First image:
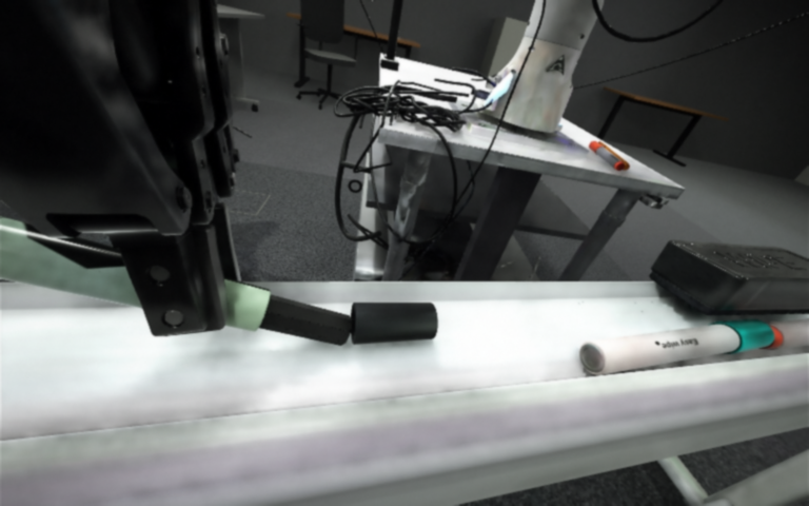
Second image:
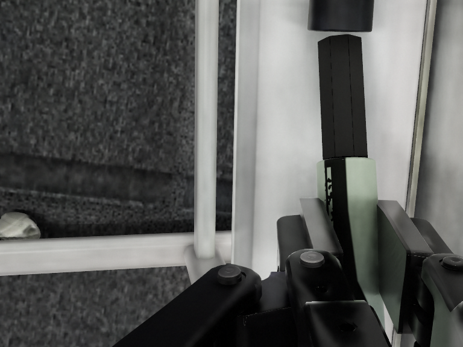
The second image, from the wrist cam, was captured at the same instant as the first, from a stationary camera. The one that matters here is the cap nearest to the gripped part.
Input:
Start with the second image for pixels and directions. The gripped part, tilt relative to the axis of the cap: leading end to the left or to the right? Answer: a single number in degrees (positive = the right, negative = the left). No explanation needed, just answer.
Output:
-7
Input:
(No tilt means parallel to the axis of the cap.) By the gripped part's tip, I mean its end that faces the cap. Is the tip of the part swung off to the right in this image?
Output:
No.
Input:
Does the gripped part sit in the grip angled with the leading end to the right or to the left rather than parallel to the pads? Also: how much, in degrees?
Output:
left, 1°
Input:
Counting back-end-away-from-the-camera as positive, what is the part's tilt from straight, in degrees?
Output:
-21 degrees
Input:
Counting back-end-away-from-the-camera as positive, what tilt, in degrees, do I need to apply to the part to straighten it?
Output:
21 degrees
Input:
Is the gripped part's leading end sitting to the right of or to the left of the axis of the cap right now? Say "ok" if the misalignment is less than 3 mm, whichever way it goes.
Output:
ok
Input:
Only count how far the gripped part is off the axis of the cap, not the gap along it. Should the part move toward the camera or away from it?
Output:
toward
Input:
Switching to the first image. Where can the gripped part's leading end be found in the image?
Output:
(345, 330)
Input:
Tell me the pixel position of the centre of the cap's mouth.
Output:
(352, 323)
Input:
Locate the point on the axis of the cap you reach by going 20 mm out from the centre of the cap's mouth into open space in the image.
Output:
(307, 324)
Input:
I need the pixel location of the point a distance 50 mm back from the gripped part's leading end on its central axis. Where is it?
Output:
(227, 301)
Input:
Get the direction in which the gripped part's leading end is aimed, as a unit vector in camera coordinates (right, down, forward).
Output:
[0.83, 0.33, 0.46]
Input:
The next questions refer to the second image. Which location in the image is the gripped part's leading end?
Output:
(339, 42)
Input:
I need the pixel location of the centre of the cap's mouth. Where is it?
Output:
(339, 31)
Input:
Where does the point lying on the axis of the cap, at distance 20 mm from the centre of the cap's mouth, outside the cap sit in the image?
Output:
(334, 98)
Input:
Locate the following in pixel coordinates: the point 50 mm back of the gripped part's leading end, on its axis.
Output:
(347, 206)
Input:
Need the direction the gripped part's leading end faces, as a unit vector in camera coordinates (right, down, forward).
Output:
[-0.02, -0.99, 0.13]
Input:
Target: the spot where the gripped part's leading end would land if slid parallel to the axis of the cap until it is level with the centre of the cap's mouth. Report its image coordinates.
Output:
(340, 31)
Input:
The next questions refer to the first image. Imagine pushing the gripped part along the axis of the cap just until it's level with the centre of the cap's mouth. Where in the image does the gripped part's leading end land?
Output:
(352, 330)
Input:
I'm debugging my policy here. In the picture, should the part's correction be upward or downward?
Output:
Upward
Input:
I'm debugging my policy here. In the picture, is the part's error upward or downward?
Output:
Downward
